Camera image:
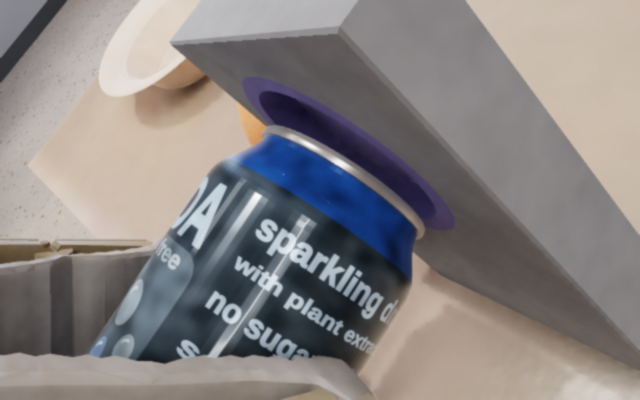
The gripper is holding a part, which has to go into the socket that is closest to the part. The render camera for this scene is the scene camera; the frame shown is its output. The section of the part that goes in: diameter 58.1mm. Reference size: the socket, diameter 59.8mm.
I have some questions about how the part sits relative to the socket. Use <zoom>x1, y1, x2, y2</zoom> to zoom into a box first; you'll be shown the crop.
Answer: <zoom>160, 0, 540, 380</zoom>
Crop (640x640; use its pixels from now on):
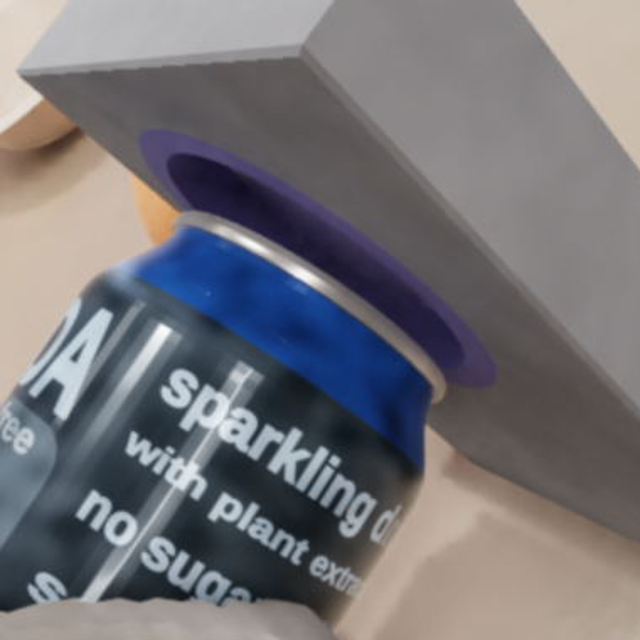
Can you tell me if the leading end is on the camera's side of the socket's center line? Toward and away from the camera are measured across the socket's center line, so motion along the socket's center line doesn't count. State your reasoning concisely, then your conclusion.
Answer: Leading end at (311, 303), socket at (312, 267)
Gap along the axis ≈ 4.4 mm
Pushed straight in, it lands at (325, 282)
Its miss has a component of 4.8 px away from the camera
Scale that way ≈ 1.21 px/mm
Offset = 4.8 / 1.21 = 4.0 mm
Answer: No
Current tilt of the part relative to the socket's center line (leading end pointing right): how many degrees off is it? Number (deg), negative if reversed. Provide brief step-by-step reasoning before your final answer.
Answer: Leading end at (311, 303)
50 mm back along its center line: (146, 551)
If it were straight, that would be at (141, 547)
The difference has a component of 6.5 px right
At about 6.05 px/mm, that's 6.5 / 6.05 = 1.1 mm
Its back end leans asin(1.1 / 50) = 1° that way, so its leading end points left
Answer: -1
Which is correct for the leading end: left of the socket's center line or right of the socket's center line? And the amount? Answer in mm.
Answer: 3.4 mm right
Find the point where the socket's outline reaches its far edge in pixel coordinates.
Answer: (295, 293)
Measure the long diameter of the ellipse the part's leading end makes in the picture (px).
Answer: 319
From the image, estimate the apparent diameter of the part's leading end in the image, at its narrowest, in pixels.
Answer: 59
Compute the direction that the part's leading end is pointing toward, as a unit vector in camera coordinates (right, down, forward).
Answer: [0.55, -0.83, 0.13]
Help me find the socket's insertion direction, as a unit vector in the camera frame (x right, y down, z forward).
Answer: [0.57, -0.81, 0.13]
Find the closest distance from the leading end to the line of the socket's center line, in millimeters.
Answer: 5.2
